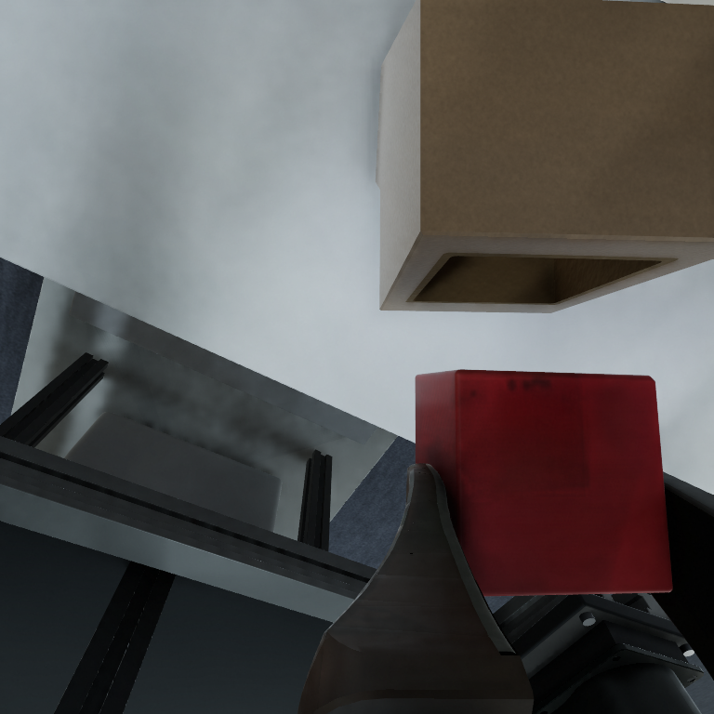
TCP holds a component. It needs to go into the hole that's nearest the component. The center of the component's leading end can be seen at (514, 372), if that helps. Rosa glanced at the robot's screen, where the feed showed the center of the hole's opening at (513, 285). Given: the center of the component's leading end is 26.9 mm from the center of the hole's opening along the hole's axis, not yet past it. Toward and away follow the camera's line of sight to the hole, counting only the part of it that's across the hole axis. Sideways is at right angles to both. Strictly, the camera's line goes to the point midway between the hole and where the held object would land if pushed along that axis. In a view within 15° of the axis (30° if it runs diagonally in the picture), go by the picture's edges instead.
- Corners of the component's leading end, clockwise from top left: (414, 374), (456, 369), (664, 370), (552, 375)
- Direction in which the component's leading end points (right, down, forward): [0.00, -1.00, 0.07]
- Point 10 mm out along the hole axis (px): (514, 317)
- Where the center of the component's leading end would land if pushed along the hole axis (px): (513, 281)
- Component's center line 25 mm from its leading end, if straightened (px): (516, 460)
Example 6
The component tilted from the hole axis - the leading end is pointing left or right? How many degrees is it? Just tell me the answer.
0 deg
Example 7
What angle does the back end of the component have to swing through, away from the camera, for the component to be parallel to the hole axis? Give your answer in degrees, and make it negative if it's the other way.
0
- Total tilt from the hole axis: 0 deg
